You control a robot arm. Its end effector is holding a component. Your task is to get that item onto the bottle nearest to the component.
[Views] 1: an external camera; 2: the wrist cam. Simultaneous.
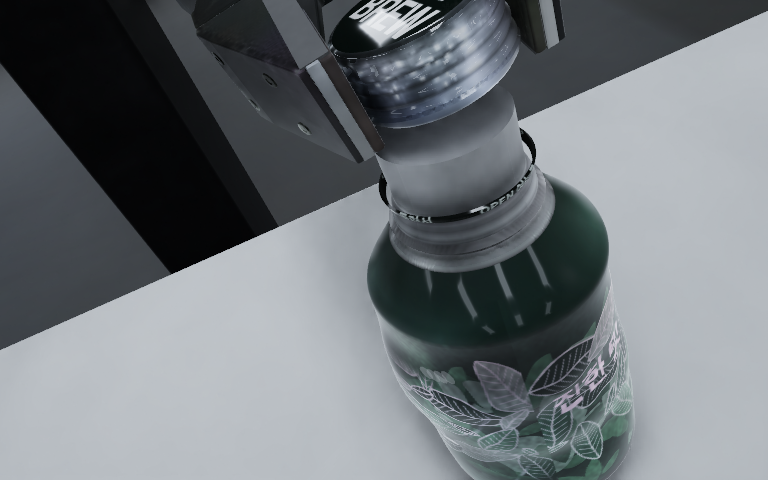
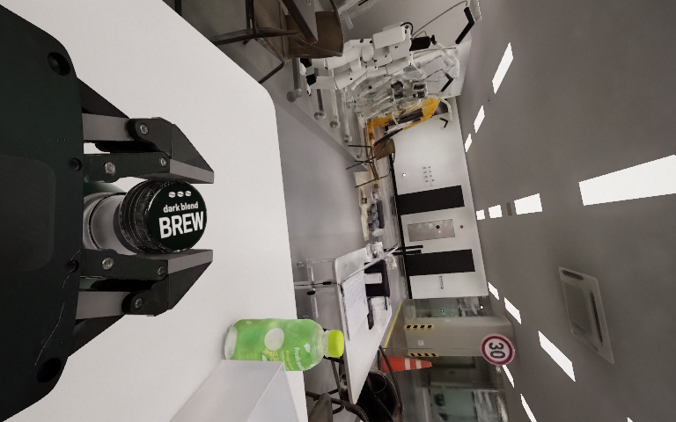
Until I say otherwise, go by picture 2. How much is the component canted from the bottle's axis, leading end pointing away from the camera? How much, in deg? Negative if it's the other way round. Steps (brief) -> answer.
Leading end at x=154, y=216
10 mm back along its center line: x=169, y=216
If it were straight, that would be at x=169, y=213
The difference has a component of 0.6 px closer to the camera
At about 1.67 px/mm, that's 0.6 / 1.67 = 0.4 mm
Its rear end leans asin(0.4 / 10) = 2° that way, so its leading end points farther from the camera
Final answer: +2
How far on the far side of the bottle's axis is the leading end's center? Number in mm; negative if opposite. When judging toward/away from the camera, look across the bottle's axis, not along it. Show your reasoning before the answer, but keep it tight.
Picture 2: leading end at x=154, y=216, bottle at x=146, y=223
Picture 1: leading end at x=438, y=76, bottle at x=440, y=120
Let g be the gap along the axis, d the offset away from picture 2's camera, and s the offset downward in picture 2
s ≈ -3.2 mm
In picture 2 it looks 4.4 mm out along the axis: 0.62 g + 0.78 d + 0.01 s = 4.4
In picture 1 it looks 9.3 mm out along the axis: 0.87 g - 0.46 d - 0.18 s = 9.3
Solving: g = 9.2 mm, d = -1.6 mm
Final answer: -1.6
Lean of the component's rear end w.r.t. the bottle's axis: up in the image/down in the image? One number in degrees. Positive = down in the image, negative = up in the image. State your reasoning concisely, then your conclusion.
Leading end at x=154, y=216
10 mm back along its center line: x=169, y=216
If it were straight, that would be at x=169, y=213
The difference has a component of 2.6 px down in the image
At about 1.95 px/mm, that's 2.6 / 1.95 = 1.3 mm
Its rear end leans asin(1.3 / 10) = 7° that way, so its leading end points up in the image
Final answer: +7
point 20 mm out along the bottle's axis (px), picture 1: x=416, y=38
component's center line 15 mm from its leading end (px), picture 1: x=410, y=15
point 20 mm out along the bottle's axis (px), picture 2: x=174, y=218
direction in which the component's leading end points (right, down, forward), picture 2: [-0.95, 0.01, 0.31]
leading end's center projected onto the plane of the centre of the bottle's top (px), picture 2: x=142, y=218
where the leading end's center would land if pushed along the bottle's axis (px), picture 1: x=448, y=111
